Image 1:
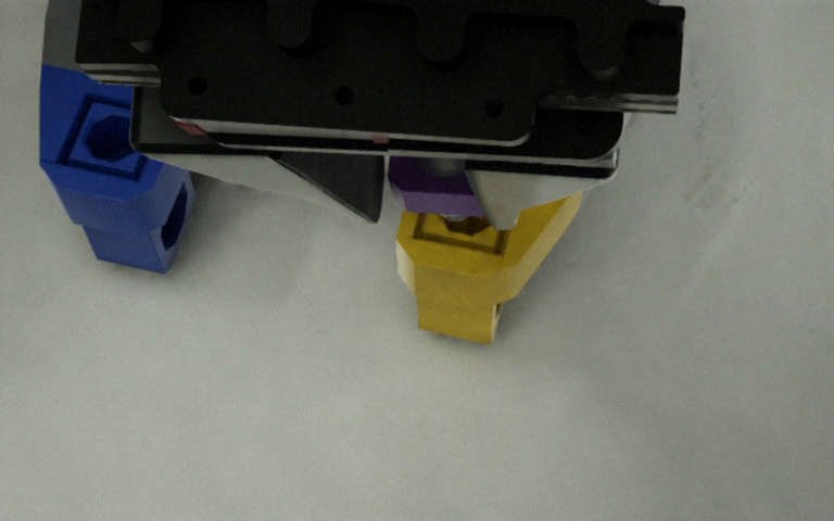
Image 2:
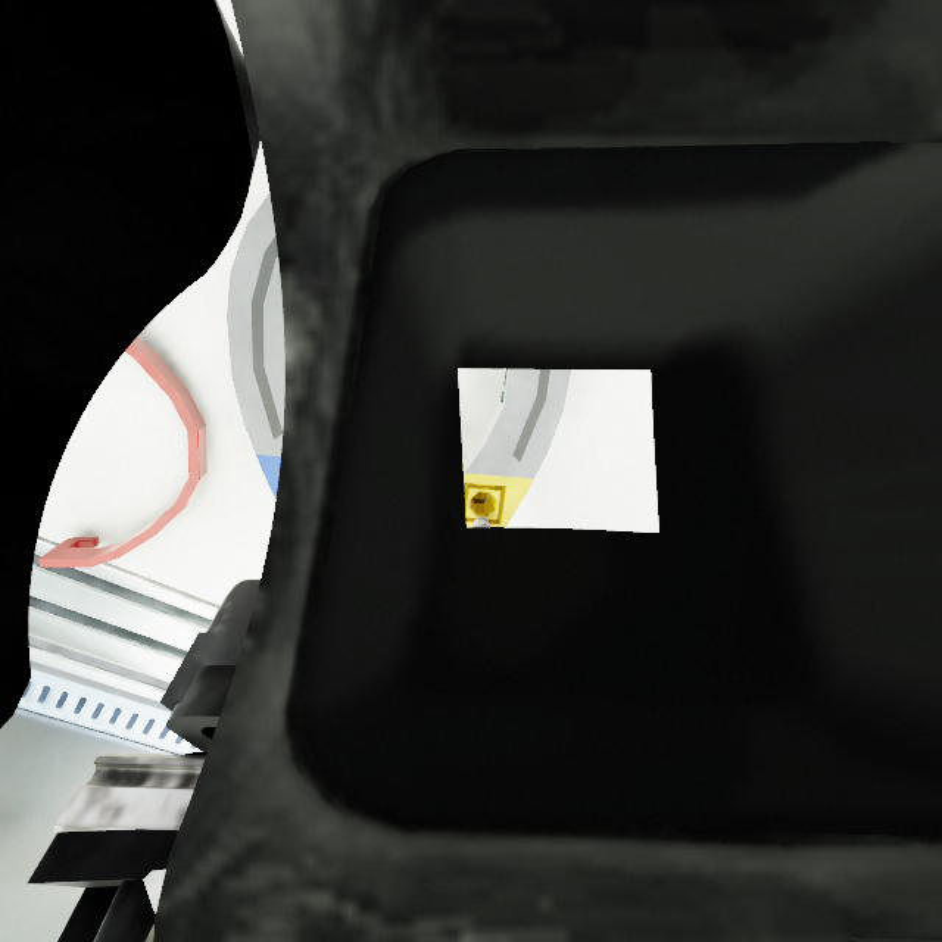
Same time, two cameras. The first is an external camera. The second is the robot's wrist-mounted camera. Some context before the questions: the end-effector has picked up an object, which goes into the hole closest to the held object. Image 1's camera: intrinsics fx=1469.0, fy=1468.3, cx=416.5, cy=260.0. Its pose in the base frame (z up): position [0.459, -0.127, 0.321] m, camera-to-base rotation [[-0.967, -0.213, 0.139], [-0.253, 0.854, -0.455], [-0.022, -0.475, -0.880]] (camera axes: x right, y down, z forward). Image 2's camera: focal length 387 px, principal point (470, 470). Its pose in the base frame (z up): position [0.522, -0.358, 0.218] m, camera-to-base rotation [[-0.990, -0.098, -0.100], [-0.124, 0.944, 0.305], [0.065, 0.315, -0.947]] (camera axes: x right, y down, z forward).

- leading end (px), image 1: (457, 210)
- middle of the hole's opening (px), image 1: (467, 208)
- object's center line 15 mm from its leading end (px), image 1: (452, 182)
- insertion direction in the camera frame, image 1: [0.02, 0.47, 0.88]
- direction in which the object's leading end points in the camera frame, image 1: [0.09, 0.35, 0.93]
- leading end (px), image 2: (480, 520)
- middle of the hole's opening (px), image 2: (482, 504)
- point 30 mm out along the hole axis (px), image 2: (489, 533)
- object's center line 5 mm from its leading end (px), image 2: (481, 526)
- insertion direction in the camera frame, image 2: [-0.06, -0.31, 0.95]
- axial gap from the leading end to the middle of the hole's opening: 7 mm
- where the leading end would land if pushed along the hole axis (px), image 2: (479, 513)
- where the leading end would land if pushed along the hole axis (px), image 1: (456, 227)

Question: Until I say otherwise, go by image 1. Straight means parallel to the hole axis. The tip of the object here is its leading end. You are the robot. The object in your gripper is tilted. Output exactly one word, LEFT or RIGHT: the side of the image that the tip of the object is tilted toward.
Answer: RIGHT

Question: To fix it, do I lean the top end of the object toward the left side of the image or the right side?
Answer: Right side

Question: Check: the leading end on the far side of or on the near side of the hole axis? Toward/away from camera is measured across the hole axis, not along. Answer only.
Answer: near side

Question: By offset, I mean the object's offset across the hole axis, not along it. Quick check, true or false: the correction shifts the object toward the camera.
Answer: False

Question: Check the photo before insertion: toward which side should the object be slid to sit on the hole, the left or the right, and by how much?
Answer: The right, 2 mm

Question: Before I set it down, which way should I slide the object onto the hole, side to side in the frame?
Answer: Right

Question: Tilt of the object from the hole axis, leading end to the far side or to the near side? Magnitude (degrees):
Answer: far side, 8°
